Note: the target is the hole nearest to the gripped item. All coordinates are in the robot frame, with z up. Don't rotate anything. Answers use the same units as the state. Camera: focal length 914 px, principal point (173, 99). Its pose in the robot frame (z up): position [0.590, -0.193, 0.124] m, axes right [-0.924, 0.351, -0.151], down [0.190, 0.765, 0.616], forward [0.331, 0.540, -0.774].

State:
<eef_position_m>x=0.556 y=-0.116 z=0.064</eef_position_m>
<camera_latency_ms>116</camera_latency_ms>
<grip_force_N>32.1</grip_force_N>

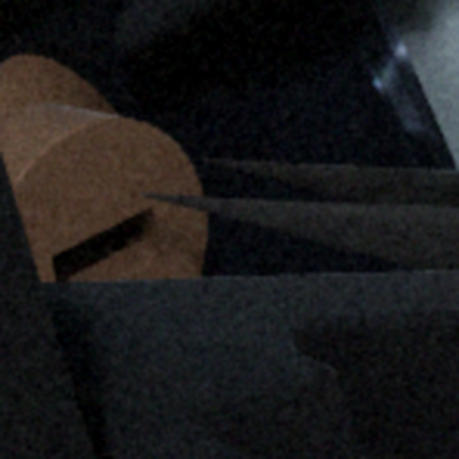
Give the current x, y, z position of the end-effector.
x=0.556 y=-0.116 z=0.064

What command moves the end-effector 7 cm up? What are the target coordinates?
x=0.556 y=-0.116 z=0.134
